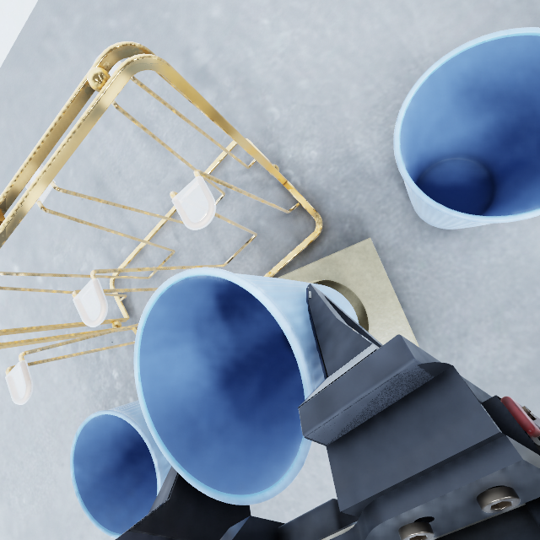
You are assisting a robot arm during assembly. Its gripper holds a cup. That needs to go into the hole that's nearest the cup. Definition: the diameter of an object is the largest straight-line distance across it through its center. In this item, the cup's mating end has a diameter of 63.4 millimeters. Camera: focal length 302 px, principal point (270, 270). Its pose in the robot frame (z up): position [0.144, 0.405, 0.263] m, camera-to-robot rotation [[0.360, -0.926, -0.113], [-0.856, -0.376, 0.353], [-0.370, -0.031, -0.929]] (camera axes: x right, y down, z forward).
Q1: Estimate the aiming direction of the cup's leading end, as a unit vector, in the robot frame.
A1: [0.12, -0.13, -0.98]

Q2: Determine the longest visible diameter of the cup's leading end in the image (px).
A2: 87 px

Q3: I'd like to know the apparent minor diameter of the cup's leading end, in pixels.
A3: 77 px

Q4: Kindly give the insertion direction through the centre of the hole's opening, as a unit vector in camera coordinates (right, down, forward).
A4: [0.37, 0.03, 0.93]

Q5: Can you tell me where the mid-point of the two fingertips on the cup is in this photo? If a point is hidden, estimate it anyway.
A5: (265, 343)

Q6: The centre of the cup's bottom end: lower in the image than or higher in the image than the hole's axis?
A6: Higher

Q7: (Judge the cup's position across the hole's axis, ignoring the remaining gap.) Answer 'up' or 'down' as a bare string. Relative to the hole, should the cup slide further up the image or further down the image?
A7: down

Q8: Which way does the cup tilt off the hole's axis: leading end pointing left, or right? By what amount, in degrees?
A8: Right, 9°

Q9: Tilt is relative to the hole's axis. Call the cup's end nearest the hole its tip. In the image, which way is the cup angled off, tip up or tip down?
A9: Tip up

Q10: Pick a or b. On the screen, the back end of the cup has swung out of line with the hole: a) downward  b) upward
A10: a

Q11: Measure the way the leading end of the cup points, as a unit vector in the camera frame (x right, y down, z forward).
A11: [0.52, -0.03, 0.86]

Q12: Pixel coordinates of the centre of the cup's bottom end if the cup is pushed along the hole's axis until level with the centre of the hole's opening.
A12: (323, 322)

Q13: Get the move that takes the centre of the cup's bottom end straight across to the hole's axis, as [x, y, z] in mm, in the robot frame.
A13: [-1.4, 0.5, 0.0]

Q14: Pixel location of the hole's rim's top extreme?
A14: (322, 279)

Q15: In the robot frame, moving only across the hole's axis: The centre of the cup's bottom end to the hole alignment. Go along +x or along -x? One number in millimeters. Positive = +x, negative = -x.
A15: -1.4

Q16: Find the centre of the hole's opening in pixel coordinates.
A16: (322, 323)

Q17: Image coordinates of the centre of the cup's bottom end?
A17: (317, 326)
